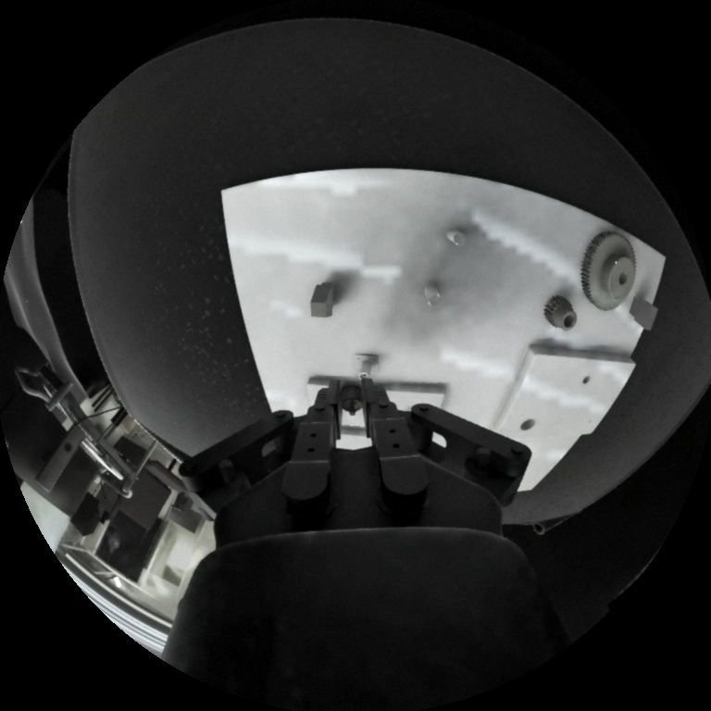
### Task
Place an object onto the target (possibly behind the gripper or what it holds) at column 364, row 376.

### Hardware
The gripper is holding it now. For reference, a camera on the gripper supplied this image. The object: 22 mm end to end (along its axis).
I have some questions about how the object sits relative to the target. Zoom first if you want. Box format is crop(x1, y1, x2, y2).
crop(300, 340, 400, 440)
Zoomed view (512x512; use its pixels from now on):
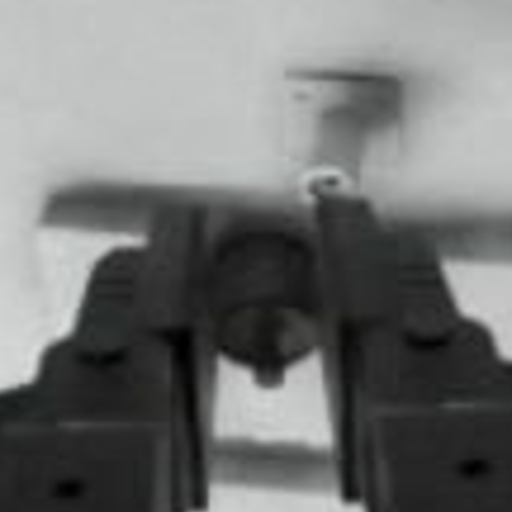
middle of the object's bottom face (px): [263, 252]
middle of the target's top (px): [329, 189]
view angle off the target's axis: 40.2°
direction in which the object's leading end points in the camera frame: [-0.04, -0.58, 0.81]
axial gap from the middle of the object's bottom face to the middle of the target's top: 20.1 mm
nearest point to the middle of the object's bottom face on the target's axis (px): [312, 286]
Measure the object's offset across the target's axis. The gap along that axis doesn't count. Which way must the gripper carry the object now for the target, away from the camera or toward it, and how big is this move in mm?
Away from the camera, 4.3 mm.
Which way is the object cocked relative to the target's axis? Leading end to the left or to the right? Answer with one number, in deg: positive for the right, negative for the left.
-10.4
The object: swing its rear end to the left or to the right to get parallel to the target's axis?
left
